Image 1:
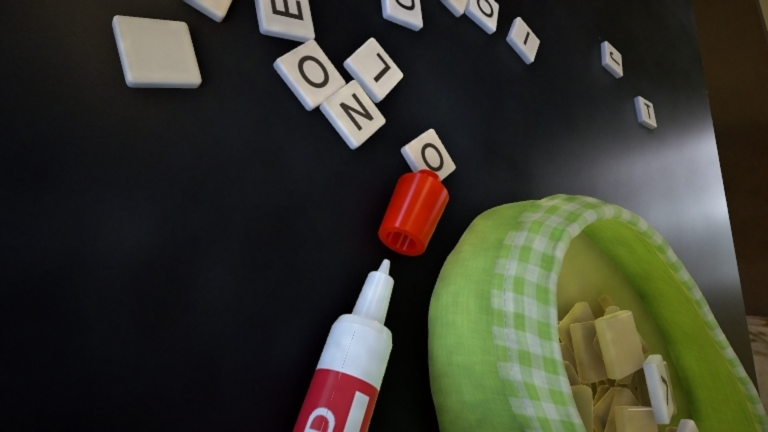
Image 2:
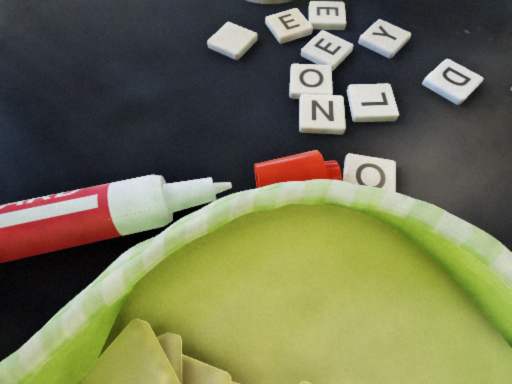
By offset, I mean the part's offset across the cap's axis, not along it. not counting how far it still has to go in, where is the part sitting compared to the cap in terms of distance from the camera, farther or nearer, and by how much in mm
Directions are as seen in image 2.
farther, 0.6 mm
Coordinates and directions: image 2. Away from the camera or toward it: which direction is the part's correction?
Toward the camera.
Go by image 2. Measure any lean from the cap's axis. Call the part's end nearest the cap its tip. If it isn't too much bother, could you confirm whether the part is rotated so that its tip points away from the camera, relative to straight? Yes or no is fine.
Yes
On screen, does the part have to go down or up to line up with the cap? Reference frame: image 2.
Down
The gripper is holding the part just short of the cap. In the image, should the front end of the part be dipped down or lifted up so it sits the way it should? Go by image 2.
down
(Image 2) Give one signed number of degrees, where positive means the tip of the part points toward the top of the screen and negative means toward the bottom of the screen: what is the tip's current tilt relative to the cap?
2
